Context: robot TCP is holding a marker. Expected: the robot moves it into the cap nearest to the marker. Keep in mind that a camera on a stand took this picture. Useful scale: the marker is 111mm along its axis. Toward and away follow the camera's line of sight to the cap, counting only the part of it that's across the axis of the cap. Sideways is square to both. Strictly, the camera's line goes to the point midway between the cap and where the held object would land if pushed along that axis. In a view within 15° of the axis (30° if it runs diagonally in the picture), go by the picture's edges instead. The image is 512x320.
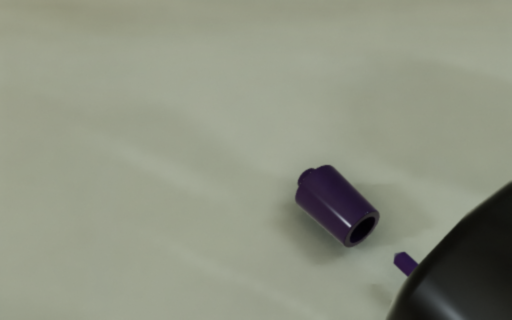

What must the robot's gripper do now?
It's lined up and straight, so slide it straight in.
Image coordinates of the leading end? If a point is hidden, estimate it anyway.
(394, 253)
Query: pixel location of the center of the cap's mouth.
(362, 229)
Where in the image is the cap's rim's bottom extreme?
(350, 242)
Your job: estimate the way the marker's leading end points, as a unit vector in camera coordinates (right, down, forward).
[-0.54, -0.56, 0.63]
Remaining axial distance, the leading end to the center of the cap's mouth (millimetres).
13 mm
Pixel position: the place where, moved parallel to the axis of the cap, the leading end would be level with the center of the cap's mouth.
(364, 225)
